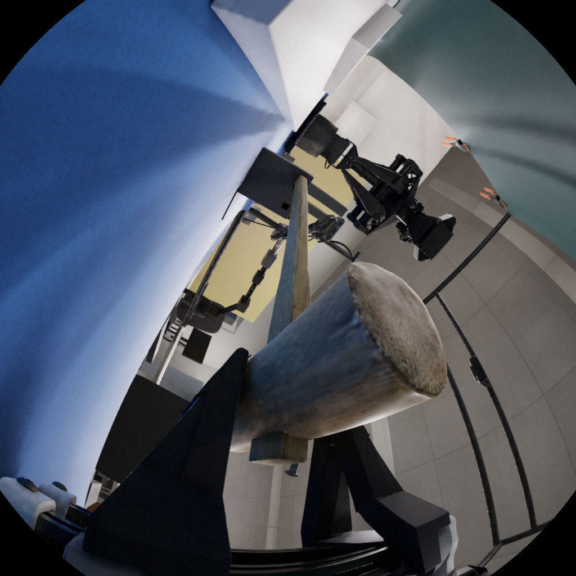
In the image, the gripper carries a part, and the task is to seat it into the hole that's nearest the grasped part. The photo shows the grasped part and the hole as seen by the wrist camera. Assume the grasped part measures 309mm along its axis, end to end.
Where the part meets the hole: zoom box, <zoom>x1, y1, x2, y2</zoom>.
<zoom>270, 130, 370, 230</zoom>
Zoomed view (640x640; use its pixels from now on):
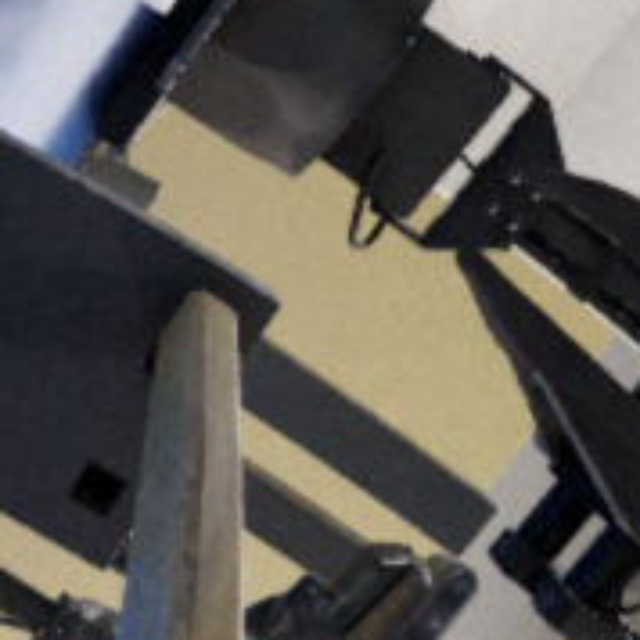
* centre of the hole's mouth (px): (184, 355)
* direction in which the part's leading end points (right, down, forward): [0.07, -0.67, 0.74]
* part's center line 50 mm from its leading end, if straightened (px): (205, 369)
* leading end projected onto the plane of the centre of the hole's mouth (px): (197, 328)
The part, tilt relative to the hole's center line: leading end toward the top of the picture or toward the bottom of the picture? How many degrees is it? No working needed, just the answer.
up, 9 degrees
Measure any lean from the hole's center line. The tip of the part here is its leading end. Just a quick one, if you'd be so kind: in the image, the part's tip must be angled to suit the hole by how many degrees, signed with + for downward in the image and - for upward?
+9°
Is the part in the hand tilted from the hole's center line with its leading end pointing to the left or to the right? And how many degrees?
right, 3 degrees
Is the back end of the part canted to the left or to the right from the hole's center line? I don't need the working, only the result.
left
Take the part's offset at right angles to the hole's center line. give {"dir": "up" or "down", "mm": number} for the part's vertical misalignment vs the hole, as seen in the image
{"dir": "up", "mm": 5.9}
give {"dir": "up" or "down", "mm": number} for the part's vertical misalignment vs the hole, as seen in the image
{"dir": "up", "mm": 5.9}
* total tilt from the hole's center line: 9 degrees
